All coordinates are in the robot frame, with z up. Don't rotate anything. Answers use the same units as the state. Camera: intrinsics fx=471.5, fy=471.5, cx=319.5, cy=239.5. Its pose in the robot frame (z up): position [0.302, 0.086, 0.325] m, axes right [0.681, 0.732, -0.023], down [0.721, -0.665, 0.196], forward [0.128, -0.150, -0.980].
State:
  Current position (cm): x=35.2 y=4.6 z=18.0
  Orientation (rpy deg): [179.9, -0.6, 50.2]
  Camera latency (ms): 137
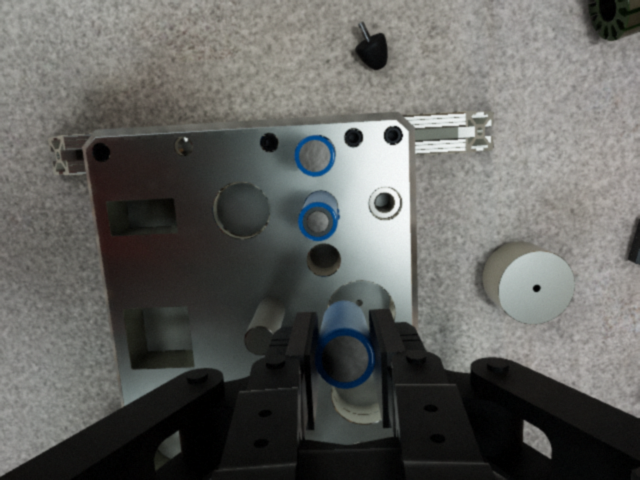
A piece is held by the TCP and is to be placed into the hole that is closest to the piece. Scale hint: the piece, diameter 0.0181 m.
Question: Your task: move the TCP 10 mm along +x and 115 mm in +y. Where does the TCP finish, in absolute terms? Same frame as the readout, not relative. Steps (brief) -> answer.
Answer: Now at x=35.2 y=4.6 z=18.0
Move by x=1.0 y=11.5 z=0.0
x: 35.2 + 1.0 = 36.2
y: 4.6 + 11.5 = 16.1
z: 18.0 + 0.0 = 18.0
Answer: x=36.2 y=16.1 z=18.0

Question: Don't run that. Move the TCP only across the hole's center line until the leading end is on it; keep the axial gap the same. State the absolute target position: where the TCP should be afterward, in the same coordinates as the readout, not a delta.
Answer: x=33.8 y=4.6 z=18.0
